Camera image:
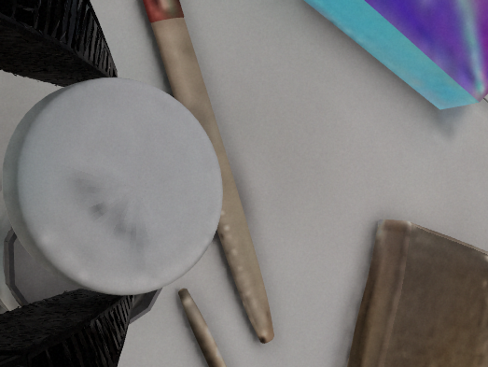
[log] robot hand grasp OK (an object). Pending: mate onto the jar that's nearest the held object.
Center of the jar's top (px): (95, 260)
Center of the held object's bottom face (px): (116, 189)
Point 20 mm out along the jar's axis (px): (115, 266)
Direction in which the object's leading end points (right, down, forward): [-0.75, -0.08, 0.65]
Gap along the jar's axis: 34.7 mm
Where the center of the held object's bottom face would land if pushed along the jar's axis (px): (80, 189)
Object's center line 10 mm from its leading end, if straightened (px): (129, 189)
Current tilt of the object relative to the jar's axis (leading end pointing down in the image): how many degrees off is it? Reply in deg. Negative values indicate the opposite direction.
+2
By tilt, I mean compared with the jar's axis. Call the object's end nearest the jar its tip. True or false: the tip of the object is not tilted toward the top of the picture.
True
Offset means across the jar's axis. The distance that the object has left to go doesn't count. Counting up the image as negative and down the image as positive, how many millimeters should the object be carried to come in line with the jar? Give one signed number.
+23.0 mm
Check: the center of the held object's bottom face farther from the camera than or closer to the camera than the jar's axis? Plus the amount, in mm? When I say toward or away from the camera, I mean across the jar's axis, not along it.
Closer, 8.1 mm
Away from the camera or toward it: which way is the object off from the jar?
toward
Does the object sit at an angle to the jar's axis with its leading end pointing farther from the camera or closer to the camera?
Closer
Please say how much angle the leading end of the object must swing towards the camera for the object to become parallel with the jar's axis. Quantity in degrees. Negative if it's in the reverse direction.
-8
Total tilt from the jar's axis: 8°
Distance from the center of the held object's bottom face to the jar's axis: 24.4 mm
